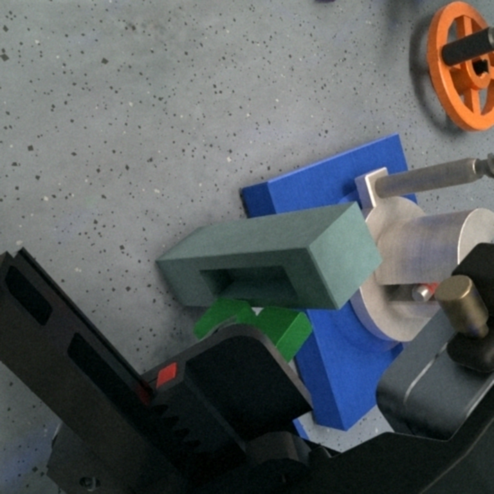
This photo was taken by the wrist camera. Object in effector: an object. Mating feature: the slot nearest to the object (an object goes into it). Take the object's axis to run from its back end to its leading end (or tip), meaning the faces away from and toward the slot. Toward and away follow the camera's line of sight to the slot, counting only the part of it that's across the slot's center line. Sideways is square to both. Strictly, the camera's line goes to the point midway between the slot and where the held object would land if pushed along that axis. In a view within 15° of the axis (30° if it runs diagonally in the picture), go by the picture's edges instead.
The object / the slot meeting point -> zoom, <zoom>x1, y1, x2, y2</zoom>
<zoom>110, 160, 390, 440</zoom>
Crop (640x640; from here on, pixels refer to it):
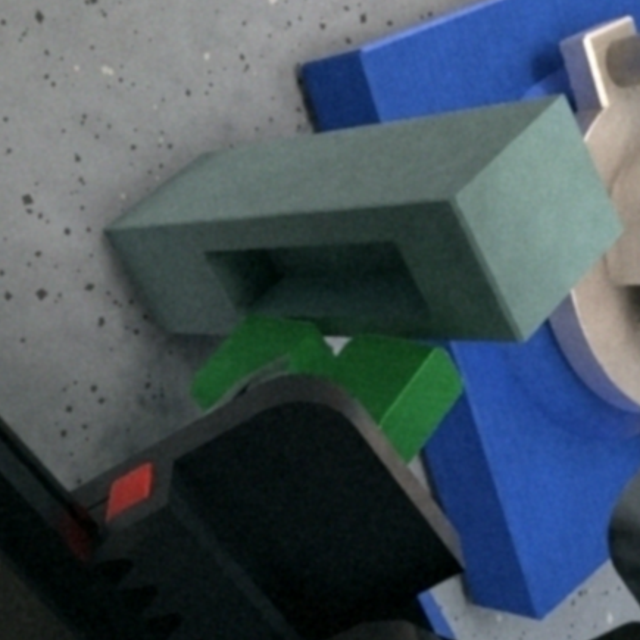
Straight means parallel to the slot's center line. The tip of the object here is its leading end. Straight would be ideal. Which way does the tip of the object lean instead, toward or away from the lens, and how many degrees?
Toward the lens, 7°
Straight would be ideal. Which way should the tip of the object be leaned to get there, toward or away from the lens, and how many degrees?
Away from the lens, 7°
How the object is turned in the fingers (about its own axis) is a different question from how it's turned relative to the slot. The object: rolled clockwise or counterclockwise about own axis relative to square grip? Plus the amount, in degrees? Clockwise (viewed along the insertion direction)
Clockwise, 6°
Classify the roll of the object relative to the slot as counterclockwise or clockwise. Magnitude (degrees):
Clockwise, 6°
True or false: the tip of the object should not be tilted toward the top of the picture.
True
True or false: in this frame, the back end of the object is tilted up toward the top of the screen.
False
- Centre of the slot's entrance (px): [308, 281]
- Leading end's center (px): [352, 344]
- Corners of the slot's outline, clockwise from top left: [202, 251], [394, 240], [433, 317], [238, 315]
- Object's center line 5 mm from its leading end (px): [335, 365]
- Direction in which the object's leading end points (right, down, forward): [0.59, -0.66, 0.47]
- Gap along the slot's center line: 2 mm
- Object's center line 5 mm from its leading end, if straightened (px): [334, 362]
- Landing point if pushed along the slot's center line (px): [360, 336]
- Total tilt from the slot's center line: 9°
